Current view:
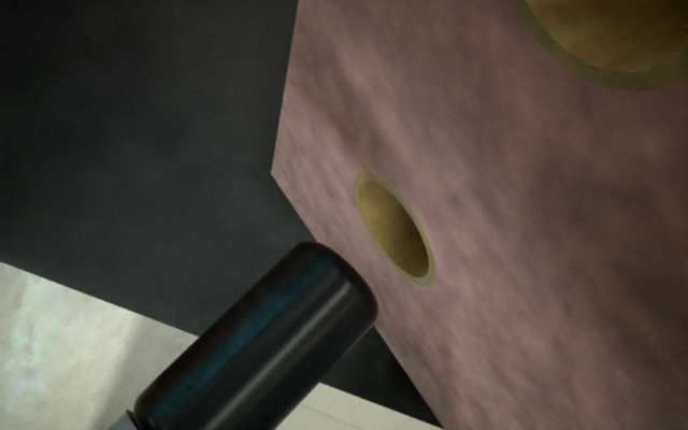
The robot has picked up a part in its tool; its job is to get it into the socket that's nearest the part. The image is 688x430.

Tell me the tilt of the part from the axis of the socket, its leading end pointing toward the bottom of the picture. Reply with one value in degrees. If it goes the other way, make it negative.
-12
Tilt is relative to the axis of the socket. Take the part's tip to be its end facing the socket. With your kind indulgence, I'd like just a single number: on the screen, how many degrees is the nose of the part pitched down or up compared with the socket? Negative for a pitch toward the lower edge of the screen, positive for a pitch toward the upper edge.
+12°
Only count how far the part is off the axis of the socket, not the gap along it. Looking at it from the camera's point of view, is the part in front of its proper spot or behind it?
front
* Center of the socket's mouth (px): (392, 229)
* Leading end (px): (345, 273)
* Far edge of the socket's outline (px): (376, 240)
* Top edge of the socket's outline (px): (362, 182)
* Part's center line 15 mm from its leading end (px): (247, 372)
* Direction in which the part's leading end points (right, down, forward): [0.68, -0.66, 0.30]
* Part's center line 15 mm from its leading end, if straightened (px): (229, 347)
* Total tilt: 12°
